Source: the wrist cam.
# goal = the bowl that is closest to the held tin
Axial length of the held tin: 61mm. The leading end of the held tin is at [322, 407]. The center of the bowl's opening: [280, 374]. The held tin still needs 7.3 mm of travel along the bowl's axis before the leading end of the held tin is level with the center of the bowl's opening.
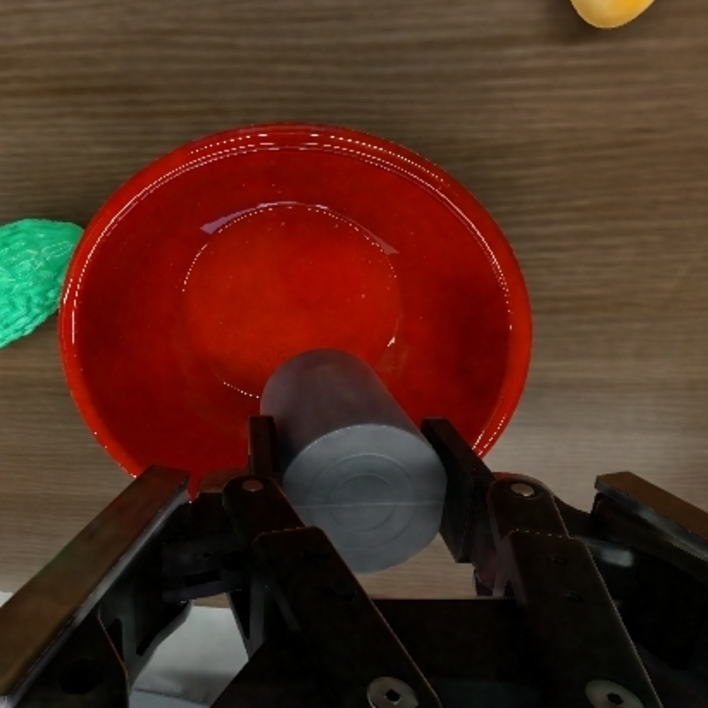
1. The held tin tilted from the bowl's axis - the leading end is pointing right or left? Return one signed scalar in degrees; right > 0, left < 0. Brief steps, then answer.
Leading end at [322, 407]
50 mm back along its center line: [352, 482]
If it were straight, that would be at [322, 512]
The difference has a component of 27.7 px right
At about 3.84 px/mm, that's 27.7 / 3.84 = 7.2 mm
Its rear end leans asin(7.2 / 50) = 8° that way, so its leading end points left
So: -8

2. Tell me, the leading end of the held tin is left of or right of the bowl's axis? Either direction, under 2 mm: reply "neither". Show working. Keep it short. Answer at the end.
Leading end at [322, 407], bowl at [280, 374]
Gap along the axis ≈ 7.3 mm
Pushed straight in, it lands at [322, 396]
Its miss has a component of 42.6 px right
Scale that way ≈ 2.9 px/mm
Offset = 42.6 / 2.9 = 14.7 mm
So: right

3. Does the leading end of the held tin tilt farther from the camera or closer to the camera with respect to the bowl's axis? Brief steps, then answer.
Leading end at [322, 407]
50 mm back along its center line: [352, 482]
If it were straight, that would be at [322, 512]
The difference has a component of 28.2 px closer to the camera
At about 2.81 px/mm, that's 28.2 / 2.81 = 10.0 mm
Its rear end leans asin(10.0 / 50) = 12° that way, so its leading end points farther from the camera
So: farther

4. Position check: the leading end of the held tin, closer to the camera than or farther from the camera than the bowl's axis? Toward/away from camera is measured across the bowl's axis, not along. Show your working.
Leading end at [322, 407], bowl at [280, 374]
Gap along the axis ≈ 7.3 mm
Pushed straight in, it lands at [322, 396]
Its miss has a component of 19.5 px farther from the camera
Scale that way ≈ 2.43 px/mm
Offset = 19.5 / 2.43 = 8.0 mm
So: farther

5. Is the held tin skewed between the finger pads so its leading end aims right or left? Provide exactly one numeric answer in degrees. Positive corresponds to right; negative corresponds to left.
-1
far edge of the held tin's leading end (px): [320, 464]
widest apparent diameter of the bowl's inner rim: 441 px
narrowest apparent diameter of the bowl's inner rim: 380 px
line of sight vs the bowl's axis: 32 deg
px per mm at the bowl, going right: 2.9
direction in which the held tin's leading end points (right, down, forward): [0.00, -0.36, 0.93]
